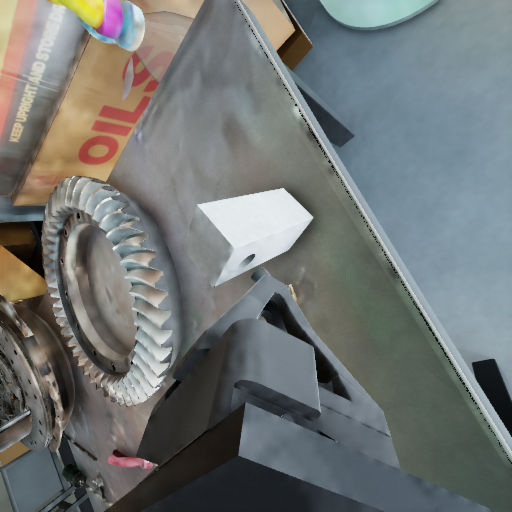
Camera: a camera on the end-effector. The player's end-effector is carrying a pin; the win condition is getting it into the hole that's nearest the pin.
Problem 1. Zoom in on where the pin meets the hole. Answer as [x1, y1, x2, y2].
[190, 210, 290, 310]
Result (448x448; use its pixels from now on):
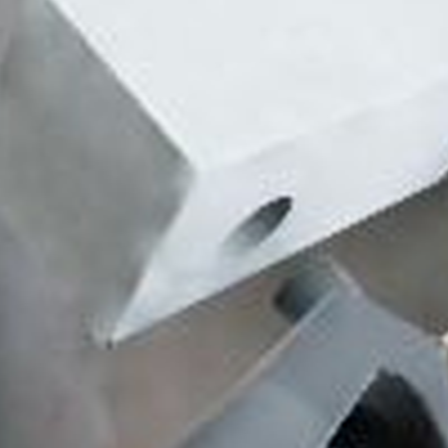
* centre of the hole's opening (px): [254, 230]
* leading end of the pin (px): [299, 278]
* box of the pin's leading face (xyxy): [269, 252, 328, 304]
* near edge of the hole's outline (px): [244, 219]
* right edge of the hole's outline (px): [292, 198]
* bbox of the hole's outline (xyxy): [214, 196, 293, 264]
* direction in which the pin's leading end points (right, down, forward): [-0.64, -0.71, 0.30]
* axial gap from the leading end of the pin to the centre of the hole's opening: 6.0 mm
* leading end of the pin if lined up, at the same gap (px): [284, 266]
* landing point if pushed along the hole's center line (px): [270, 245]
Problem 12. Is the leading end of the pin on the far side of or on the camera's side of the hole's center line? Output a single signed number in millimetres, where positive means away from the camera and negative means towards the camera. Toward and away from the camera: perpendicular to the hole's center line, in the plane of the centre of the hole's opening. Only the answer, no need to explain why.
9.9
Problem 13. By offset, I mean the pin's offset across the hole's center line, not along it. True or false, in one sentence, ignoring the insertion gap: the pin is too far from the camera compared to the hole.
True, it is too far from the camera.
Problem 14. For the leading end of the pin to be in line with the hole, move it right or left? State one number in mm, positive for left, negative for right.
0.4
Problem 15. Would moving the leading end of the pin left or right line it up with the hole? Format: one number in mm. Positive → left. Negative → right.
0.4
